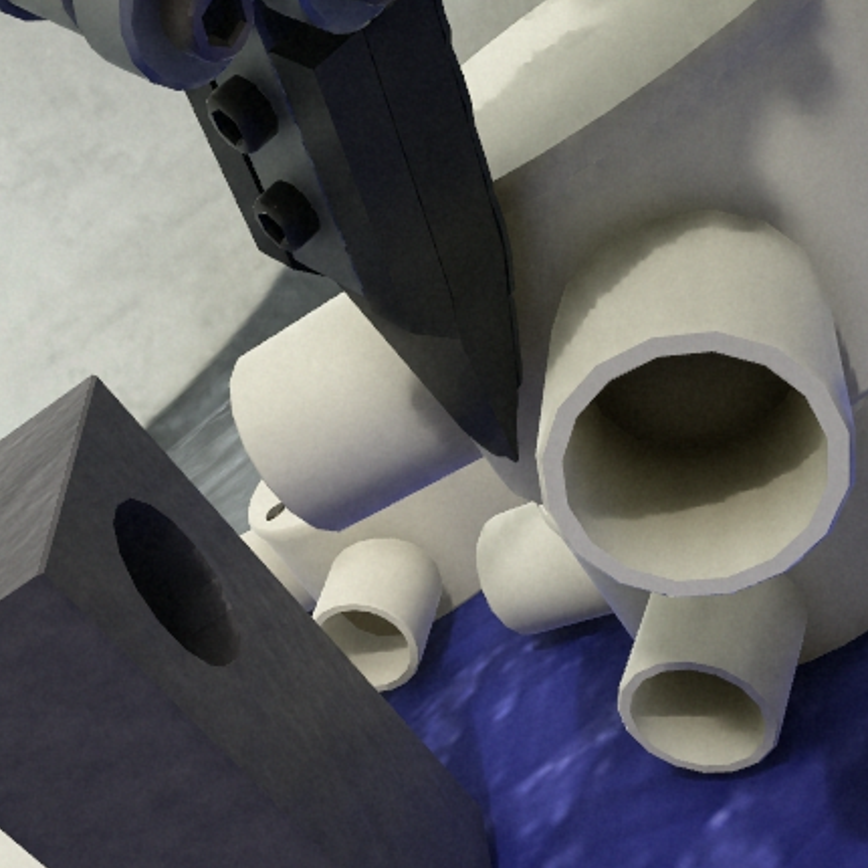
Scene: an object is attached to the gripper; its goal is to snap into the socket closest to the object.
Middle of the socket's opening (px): [179, 582]
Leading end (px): [292, 444]
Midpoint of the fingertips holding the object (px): [686, 278]
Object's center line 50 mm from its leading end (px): [647, 240]
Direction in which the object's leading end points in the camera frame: [-0.82, 0.39, 0.43]
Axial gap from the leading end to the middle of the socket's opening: 24 mm
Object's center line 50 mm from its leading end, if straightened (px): [640, 212]
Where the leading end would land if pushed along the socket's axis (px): [146, 541]

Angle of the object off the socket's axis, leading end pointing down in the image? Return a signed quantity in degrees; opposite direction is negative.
-4

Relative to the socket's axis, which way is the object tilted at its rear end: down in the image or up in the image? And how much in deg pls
Down, 4 degrees

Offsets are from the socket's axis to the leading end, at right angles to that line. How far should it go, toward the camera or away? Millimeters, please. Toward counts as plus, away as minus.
-1 mm

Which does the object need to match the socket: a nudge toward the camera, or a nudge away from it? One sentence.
It needs a nudge away from the camera.

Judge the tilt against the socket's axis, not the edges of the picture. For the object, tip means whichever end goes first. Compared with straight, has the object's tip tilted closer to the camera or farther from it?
Farther from the camera.

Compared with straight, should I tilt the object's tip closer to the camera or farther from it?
Closer to the camera.

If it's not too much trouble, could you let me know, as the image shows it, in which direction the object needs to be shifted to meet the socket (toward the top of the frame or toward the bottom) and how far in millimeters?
Toward the bottom of the frame, 7 mm
